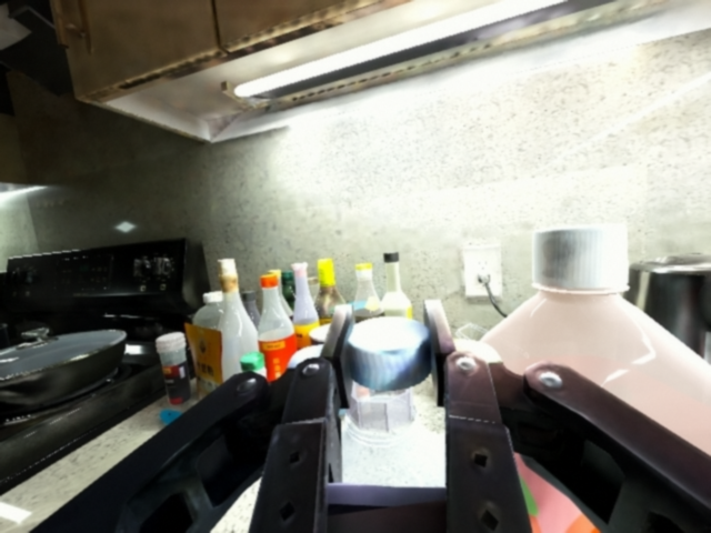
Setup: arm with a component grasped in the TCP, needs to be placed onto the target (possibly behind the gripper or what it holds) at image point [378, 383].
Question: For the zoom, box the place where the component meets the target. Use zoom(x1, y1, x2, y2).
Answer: zoom(310, 280, 490, 460)
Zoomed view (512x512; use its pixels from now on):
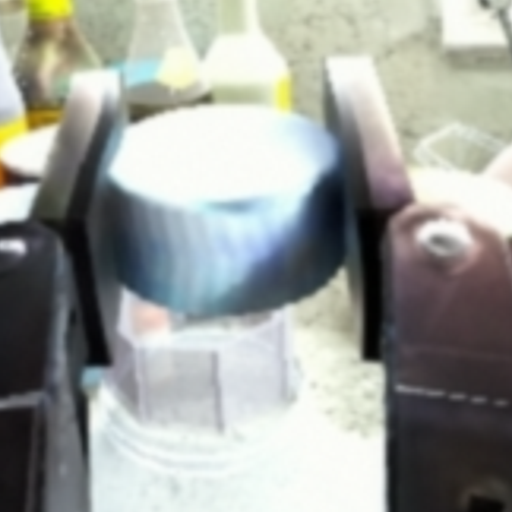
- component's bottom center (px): [224, 244]
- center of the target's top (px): [194, 295]
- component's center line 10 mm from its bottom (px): [219, 176]
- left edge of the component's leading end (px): [106, 251]
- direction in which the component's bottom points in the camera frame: [0.09, 0.98, 0.19]
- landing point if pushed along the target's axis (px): [228, 292]
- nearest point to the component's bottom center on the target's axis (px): [189, 247]
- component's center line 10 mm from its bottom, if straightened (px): [218, 174]

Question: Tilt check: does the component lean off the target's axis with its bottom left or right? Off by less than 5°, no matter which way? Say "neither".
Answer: neither

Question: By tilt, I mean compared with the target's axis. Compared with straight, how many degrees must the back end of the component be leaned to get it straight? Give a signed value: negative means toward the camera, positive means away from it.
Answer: +5°

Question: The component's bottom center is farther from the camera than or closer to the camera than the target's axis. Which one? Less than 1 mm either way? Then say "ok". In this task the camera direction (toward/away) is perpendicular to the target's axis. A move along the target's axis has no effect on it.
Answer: ok
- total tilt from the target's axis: 5°
